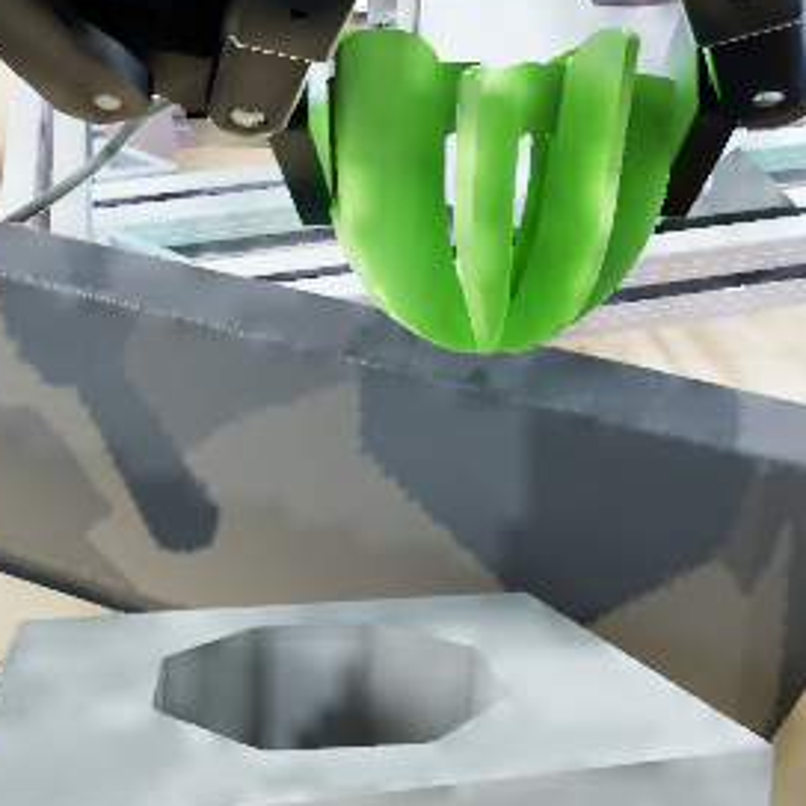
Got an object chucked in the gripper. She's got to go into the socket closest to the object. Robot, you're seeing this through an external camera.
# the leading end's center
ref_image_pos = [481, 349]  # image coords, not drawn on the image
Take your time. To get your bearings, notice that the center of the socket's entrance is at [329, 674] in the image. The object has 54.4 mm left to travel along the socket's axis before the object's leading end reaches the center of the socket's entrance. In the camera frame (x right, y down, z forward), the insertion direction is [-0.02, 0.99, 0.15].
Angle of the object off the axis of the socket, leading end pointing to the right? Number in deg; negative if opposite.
+0.2
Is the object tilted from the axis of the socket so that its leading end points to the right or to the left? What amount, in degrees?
Right, 0.2°
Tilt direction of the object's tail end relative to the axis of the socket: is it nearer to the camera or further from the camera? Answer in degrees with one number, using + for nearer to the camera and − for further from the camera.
+13.8
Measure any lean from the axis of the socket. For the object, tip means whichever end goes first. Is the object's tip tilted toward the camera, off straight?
No.
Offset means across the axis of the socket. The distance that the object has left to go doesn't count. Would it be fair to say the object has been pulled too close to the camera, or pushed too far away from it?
pushed
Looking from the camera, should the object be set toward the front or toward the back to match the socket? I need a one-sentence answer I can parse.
It should be set toward the front.
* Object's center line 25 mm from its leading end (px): [489, 208]
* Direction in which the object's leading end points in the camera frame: [-0.01, 0.93, 0.38]
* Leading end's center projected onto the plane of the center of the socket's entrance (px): [471, 634]
